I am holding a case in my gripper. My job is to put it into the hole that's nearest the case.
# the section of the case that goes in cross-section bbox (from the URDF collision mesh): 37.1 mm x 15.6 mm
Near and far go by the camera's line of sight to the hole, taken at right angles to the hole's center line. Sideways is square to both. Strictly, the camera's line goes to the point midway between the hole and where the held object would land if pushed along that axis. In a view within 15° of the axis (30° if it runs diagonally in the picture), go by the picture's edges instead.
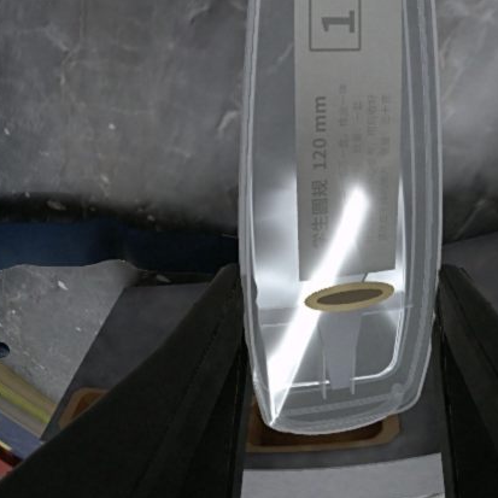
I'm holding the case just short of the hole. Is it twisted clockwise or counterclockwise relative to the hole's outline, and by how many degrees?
Counterclockwise, 15 degrees.

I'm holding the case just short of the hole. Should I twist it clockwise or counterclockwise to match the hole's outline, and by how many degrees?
Clockwise, 15 degrees.

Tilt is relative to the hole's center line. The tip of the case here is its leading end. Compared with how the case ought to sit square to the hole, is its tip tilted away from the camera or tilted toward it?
Toward it

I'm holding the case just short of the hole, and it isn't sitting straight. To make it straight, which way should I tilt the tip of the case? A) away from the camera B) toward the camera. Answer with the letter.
A

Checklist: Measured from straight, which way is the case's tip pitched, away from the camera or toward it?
The tip is pitched 5° toward the camera.

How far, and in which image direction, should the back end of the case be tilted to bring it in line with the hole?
16° to the left

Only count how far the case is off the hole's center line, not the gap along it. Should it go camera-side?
No.

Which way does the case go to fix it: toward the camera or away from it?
Away from the camera, 8.3 mm.

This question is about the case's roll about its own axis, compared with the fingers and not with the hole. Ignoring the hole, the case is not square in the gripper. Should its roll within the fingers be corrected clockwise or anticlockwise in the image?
Clockwise

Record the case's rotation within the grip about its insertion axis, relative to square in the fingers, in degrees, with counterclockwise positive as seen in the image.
+14°

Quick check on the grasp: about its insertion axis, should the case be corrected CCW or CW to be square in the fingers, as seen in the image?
CW

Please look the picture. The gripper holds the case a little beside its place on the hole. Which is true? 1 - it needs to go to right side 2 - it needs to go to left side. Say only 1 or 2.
2

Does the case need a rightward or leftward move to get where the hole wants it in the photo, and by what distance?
Leftward, 5.3 mm

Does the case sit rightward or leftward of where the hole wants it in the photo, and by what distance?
Rightward, 5.3 mm
